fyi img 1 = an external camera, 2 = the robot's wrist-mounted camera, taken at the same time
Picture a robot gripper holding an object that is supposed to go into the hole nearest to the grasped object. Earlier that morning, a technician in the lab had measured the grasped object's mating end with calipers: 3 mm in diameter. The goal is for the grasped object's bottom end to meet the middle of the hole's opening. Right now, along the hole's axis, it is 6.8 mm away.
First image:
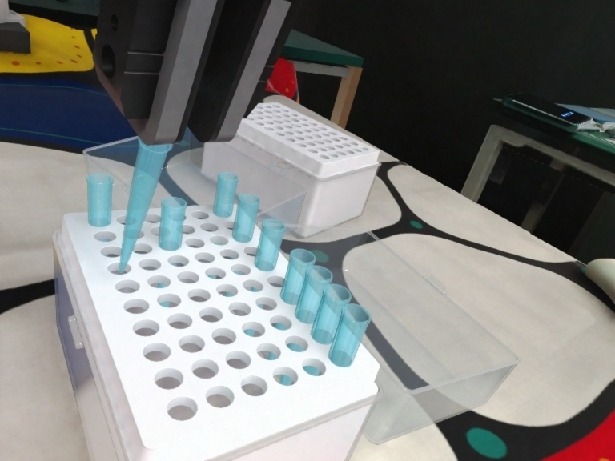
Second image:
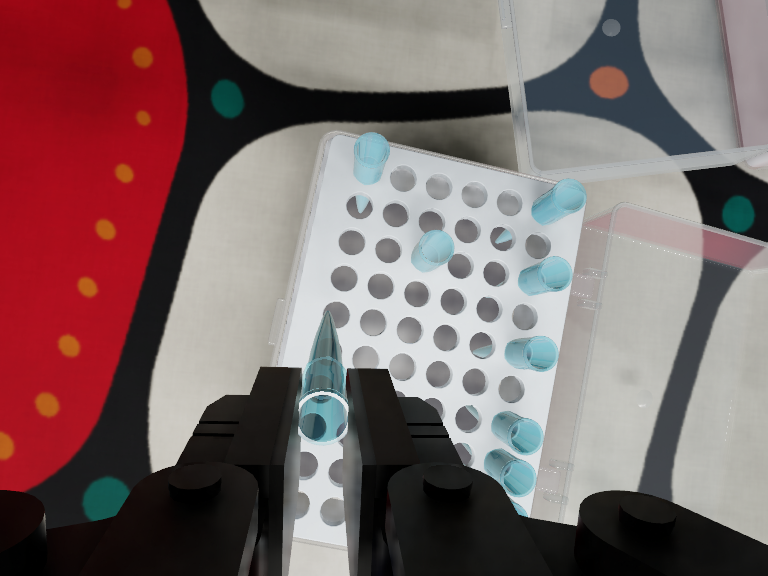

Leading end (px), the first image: (121, 271)
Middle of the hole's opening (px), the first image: (127, 285)
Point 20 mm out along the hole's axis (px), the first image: (131, 235)
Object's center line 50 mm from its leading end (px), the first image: (153, 149)
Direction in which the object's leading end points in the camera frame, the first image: [-0.41, 0.69, 0.60]
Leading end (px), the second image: (327, 313)
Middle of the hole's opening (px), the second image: (336, 314)
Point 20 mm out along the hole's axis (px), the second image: (338, 311)
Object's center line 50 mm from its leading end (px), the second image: (324, 374)
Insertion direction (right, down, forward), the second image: [-0.09, 0.08, 0.99]
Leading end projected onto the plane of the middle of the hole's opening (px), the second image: (327, 314)
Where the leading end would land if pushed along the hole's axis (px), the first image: (120, 287)
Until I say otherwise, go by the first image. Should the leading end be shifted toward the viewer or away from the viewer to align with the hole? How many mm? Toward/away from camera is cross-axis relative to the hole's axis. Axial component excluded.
Away, 1.1 mm
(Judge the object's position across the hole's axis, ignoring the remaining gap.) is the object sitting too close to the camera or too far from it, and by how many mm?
too close to the camera, 1.1 mm
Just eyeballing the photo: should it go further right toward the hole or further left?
It should go further right.
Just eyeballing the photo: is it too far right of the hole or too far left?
It's too far left.
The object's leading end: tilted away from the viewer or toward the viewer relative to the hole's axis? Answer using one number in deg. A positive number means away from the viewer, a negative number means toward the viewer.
14.1
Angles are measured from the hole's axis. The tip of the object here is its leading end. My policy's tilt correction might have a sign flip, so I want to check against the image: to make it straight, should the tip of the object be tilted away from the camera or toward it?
The tip should be tilted toward the camera.
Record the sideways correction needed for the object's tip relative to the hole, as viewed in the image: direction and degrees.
Right, 6.6°
